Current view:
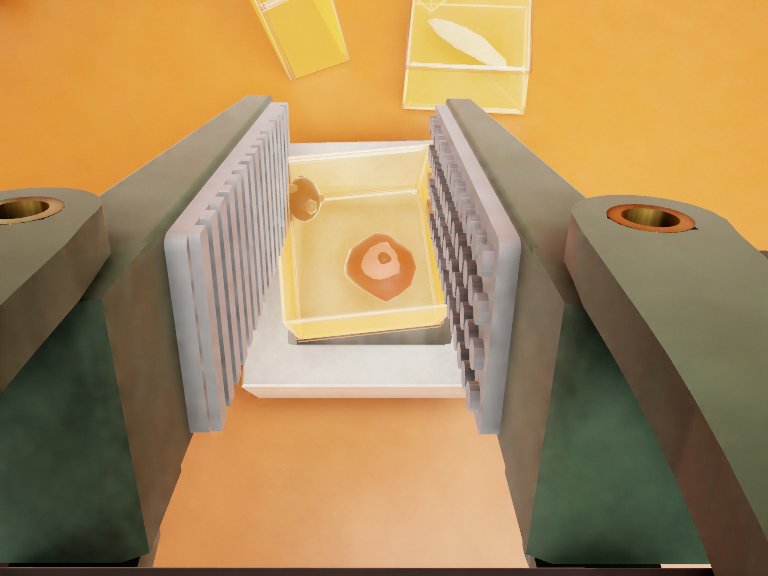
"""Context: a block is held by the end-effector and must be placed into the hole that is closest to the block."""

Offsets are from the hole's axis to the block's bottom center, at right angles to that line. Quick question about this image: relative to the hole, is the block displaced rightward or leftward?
It's displaced leftward.

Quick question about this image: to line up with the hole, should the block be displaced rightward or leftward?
It should be displaced rightward.

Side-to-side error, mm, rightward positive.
-2 mm

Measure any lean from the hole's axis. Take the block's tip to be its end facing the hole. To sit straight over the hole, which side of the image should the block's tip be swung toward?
Right

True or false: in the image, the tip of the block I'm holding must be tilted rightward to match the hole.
True

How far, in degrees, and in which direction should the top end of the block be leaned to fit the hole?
4° to the left

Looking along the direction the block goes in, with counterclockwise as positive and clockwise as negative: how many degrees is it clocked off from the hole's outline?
7°

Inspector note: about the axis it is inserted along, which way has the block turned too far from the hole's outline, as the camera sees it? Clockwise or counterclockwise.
counterclockwise

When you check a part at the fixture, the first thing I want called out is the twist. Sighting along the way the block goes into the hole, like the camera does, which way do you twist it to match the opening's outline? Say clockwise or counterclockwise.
clockwise

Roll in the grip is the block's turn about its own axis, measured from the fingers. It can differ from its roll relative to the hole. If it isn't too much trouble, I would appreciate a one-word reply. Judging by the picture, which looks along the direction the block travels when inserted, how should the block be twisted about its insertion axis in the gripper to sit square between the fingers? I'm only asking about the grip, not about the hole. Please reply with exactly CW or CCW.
CW
